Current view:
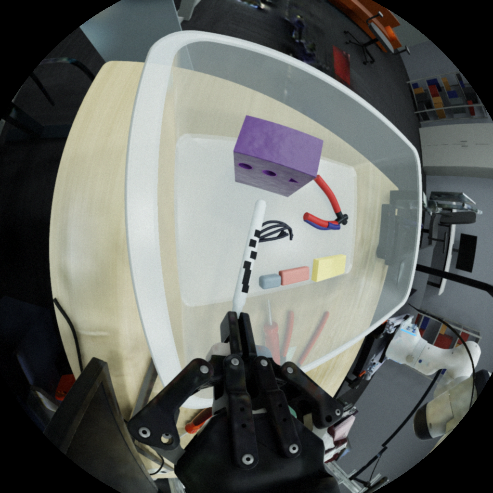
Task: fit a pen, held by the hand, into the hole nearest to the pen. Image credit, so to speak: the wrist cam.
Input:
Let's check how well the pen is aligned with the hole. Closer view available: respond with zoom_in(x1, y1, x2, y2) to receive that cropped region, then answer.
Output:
zoom_in(230, 160, 330, 260)
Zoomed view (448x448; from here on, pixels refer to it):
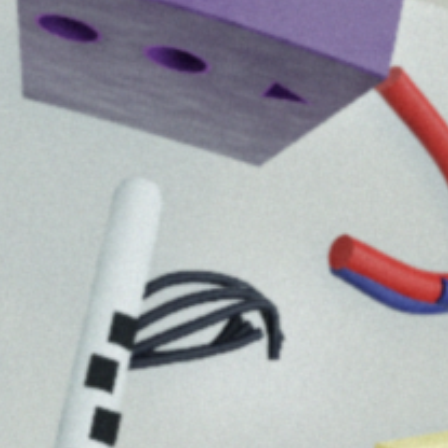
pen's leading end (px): (139, 187)
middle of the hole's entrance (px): (176, 59)
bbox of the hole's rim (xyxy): [147, 46, 206, 72]
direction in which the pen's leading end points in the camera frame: [0.22, -0.94, 0.26]
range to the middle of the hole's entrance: 18.1 cm
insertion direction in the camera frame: [0.27, -0.96, -0.06]
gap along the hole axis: 2.91 cm
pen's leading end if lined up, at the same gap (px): (140, 190)
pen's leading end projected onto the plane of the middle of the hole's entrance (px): (176, 56)
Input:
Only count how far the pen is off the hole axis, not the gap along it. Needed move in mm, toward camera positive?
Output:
-2.3 mm
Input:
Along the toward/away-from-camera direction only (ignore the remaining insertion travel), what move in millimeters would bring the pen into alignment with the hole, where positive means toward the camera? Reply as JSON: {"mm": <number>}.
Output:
{"mm": -2.3}
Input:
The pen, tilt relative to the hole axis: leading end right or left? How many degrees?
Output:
left, 3°
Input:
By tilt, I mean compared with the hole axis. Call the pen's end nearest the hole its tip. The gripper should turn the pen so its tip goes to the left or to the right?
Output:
So the tip goes to the right.
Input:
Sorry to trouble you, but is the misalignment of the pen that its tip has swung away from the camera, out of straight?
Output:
Yes
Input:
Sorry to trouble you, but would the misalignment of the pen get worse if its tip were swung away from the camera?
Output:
Yes
